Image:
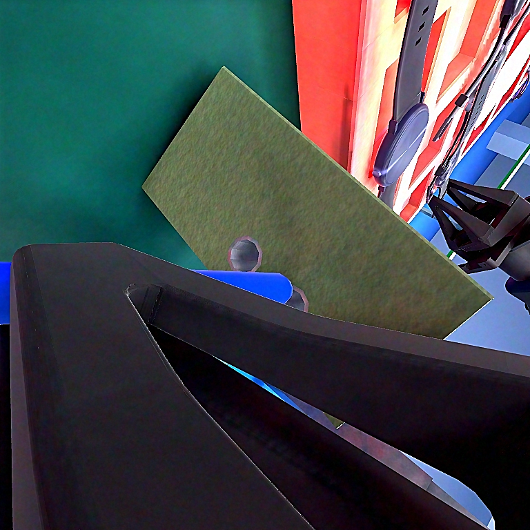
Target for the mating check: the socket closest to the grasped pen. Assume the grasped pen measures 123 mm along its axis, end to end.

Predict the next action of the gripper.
Tilt the grasped pen's rear end 3° down in the image and 15° closer to the camera, pivoting on its leading end. Move the grasped pen 4.1 mm down in the image and 3.4 mm farther from the camera. Then guide it straight in.
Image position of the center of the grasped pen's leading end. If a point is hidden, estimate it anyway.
[283, 289]
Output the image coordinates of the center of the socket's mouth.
[288, 305]
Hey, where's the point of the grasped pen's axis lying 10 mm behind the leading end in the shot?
[254, 290]
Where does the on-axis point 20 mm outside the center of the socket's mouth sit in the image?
[250, 312]
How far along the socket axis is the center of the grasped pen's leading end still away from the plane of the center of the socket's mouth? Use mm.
9.0 mm
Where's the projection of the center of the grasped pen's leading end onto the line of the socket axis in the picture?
[273, 308]
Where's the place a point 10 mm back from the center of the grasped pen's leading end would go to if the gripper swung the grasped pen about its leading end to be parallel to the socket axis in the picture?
[264, 291]
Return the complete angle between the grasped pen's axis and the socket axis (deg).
15°
